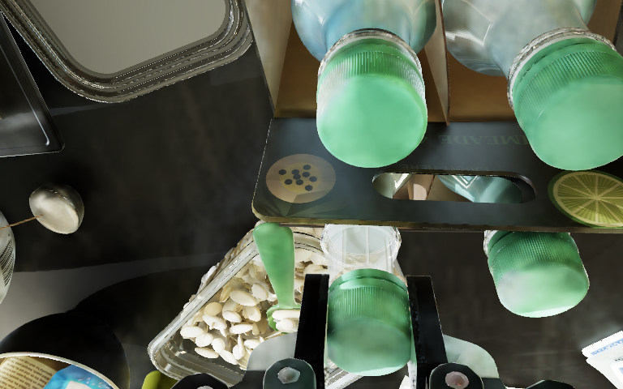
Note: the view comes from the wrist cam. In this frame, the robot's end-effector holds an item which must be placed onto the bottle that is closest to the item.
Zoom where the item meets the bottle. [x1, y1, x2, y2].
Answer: [290, 219, 460, 389]
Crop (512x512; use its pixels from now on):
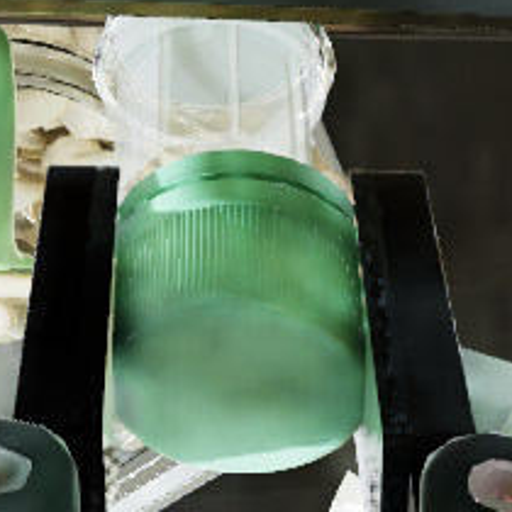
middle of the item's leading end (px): (236, 238)
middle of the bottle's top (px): (214, 197)
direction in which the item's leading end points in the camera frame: [0.07, -0.59, 0.81]
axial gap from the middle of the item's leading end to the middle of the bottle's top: 3.2 mm
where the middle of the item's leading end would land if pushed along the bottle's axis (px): (235, 212)
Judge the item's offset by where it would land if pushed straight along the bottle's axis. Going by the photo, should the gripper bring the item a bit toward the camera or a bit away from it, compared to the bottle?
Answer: A bit toward the camera, 2.4 mm.
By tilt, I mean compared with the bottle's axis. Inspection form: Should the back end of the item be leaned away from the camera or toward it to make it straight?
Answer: The back end should be leaned 5° away from the camera.
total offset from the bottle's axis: 3.2 mm
